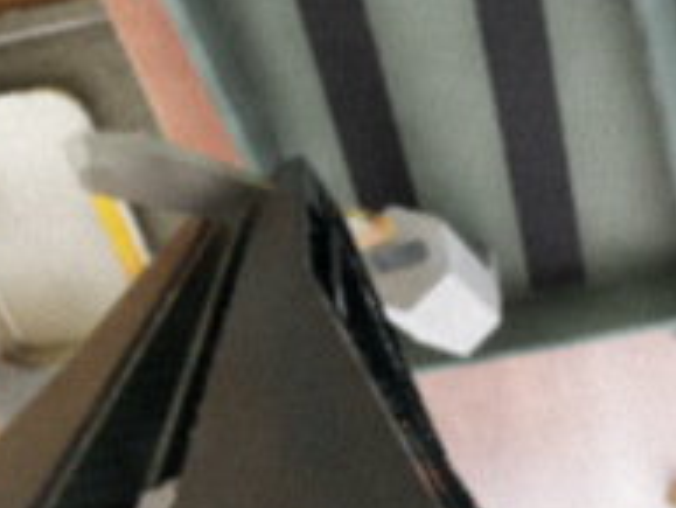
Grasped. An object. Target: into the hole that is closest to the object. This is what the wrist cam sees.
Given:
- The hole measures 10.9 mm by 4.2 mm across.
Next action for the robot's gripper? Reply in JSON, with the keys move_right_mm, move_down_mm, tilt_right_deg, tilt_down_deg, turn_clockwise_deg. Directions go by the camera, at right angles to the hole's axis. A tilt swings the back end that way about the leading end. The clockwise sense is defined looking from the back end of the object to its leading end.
{"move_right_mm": 5.0, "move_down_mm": 3.8, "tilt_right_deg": -3, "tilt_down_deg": -13, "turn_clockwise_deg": 7}

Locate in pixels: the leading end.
(369, 236)

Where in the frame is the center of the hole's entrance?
(398, 257)

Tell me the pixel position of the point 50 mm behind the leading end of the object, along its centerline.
(251, 202)

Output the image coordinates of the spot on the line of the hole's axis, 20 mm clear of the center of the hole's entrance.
(356, 220)

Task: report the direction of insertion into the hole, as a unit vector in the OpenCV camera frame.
[0.32, 0.49, 0.81]

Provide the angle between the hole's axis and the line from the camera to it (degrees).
25.2°

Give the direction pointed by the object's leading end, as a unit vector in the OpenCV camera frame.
[0.26, 0.30, 0.92]

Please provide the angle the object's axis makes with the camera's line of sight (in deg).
17.7°

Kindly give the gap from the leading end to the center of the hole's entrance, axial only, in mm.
1 mm

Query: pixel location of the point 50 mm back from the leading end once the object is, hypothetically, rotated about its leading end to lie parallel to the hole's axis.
(234, 121)

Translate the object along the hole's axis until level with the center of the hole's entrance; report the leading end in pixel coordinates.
(371, 238)
